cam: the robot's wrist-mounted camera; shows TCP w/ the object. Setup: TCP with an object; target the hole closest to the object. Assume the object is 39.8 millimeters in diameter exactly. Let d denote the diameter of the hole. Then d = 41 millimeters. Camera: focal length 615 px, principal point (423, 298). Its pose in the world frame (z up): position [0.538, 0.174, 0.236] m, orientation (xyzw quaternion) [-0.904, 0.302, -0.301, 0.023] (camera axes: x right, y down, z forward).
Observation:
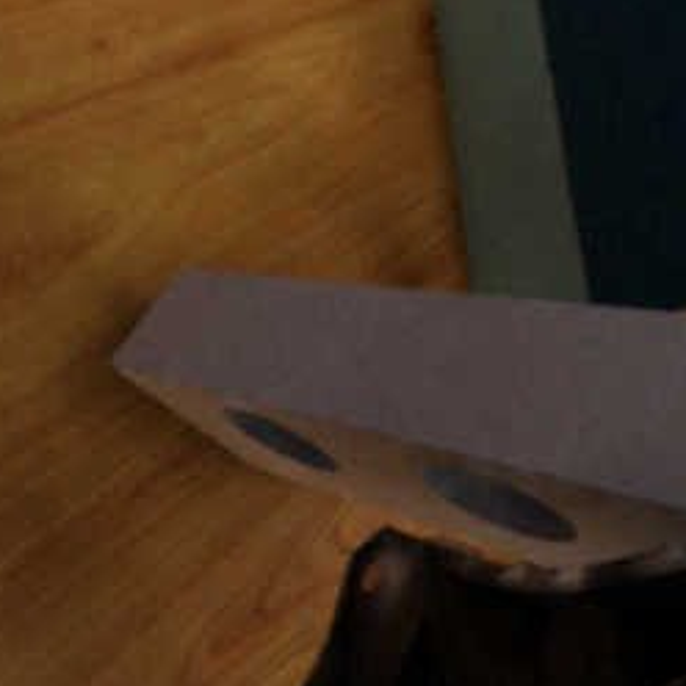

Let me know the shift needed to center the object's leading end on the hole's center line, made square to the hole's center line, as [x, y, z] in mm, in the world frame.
[1.0, -2.5, -2.8]
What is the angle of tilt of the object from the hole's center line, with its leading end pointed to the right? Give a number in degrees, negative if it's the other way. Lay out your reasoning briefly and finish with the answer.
Leading end at (477, 548)
10 mm back along its center line: (455, 589)
If it were straight, that would be at (461, 592)
The difference has a component of 6.7 px to the left
At about 4.61 px/mm, that's 6.7 / 4.61 = 1.5 mm
Its rear end leans asin(1.5 / 10) = 9° that way, so its leading end points to the right
Answer: +9
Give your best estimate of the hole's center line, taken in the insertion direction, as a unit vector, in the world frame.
[0.93, 0.36, 0.00]
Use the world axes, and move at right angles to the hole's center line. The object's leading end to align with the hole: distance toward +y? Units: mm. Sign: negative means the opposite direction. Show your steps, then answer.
Move to the right ≈ 0.5 mm, along [0.29, -0.75, 0.59]
Move further from the camera ≈ 3.8 mm, along [0.21, -0.55, -0.81]
y: 0.5 × -0.75 + 3.8 × -0.55 = -2.5 mm
Answer: -2.5
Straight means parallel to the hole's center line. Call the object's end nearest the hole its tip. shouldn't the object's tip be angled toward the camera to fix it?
no
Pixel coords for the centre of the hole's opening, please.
(495, 505)
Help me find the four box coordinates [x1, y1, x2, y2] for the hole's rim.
[418, 464, 578, 542]
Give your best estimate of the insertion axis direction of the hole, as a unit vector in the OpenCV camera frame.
[0.39, -0.79, 0.47]
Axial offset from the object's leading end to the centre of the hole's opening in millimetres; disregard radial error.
11.7 mm
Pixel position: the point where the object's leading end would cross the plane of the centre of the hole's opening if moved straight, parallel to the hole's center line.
(494, 500)
